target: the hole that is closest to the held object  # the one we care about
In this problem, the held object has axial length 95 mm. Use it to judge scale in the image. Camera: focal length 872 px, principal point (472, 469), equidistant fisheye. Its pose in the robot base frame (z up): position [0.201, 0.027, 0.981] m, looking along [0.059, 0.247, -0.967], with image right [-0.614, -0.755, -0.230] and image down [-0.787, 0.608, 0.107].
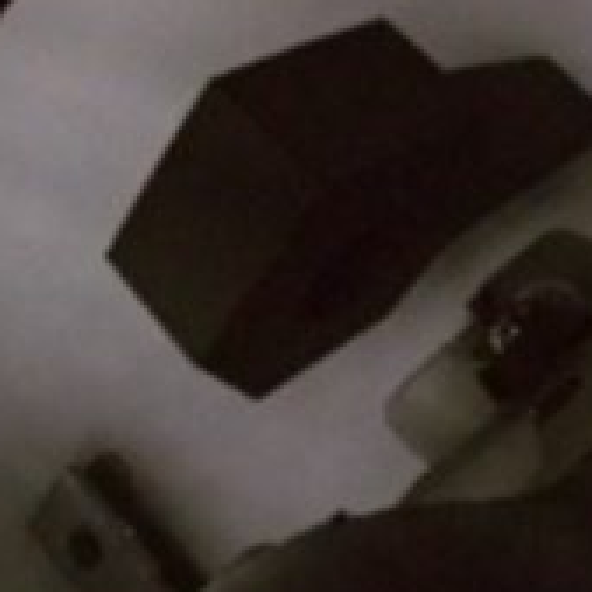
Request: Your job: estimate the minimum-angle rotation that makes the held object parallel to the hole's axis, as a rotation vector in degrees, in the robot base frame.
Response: [-1, 12, 2]
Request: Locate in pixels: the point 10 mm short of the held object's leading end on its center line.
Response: (466, 399)
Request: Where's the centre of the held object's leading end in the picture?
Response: (428, 360)
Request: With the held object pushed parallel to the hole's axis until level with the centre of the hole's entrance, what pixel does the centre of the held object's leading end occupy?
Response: (354, 280)
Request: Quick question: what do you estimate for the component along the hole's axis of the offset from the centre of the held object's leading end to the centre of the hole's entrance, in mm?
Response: 21.2
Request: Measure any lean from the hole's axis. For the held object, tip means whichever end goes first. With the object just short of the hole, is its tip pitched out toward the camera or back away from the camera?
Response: Out toward the camera
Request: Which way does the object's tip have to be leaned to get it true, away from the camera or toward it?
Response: Away
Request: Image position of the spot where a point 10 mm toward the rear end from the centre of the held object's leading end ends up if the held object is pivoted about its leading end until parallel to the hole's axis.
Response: (465, 399)
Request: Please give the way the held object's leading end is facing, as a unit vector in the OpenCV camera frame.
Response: [-0.68, -0.72, -0.14]
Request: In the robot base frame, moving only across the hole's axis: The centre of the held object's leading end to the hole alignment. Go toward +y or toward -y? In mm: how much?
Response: 2.9 mm -y
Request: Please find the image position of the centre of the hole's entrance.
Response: (360, 268)
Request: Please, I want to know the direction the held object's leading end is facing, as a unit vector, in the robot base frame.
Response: [0.98, 0.05, 0.22]
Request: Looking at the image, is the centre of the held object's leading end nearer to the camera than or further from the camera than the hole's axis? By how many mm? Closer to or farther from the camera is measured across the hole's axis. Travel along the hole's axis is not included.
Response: 2.7 mm further
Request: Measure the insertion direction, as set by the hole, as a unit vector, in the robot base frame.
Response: [1.00, 0.08, 0.00]
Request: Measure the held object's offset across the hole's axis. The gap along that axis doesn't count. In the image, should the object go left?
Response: No
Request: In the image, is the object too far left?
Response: Yes
